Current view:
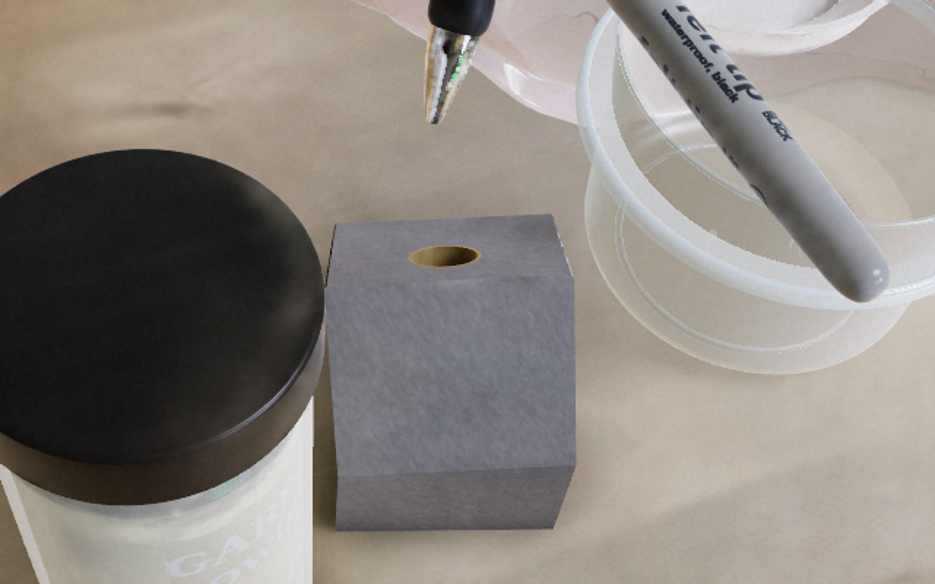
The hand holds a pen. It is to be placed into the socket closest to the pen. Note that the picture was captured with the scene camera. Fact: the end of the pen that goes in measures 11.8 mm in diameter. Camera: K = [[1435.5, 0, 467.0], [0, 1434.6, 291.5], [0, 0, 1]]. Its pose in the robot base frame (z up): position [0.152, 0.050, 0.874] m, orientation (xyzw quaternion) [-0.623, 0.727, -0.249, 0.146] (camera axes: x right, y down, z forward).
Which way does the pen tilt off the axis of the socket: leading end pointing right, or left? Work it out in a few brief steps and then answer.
Leading end at [432, 122]
10 mm back along its center line: [445, 70]
If it were straight, that would be at [429, 69]
The difference has a component of 15.4 px right
At about 5.43 px/mm, that's 15.4 / 5.43 = 2.8 mm
Its tail end leans asin(2.8 / 10) = 16° that way, so its leading end points left
=> Left
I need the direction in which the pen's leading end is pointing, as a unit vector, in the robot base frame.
[-0.54, 0.28, -0.80]
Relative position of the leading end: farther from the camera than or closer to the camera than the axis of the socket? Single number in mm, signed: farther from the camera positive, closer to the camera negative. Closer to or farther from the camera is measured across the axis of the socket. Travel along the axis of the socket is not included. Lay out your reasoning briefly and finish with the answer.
Leading end at [432, 122], socket at [444, 256]
Gap along the axis ≈ 25.4 mm
Pushed straight in, it lands at [437, 251]
Its miss has a component of 4.8 px farther from the camera
Scale that way ≈ 1.6 px/mm
Offset = 4.8 / 1.6 = 3.0 mm
=> 3.0
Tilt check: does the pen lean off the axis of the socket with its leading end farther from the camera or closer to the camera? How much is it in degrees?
1° farther
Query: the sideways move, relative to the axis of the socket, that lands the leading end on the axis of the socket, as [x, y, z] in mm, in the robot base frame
[-2.5, -0.8, 2.0]
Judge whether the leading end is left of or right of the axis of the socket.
Left
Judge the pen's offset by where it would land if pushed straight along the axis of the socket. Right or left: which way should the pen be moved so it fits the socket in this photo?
right
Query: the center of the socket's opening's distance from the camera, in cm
27.4 cm
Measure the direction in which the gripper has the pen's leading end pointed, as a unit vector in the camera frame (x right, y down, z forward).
[-0.25, 0.91, 0.33]
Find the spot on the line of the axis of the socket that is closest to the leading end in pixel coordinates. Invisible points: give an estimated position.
[439, 125]
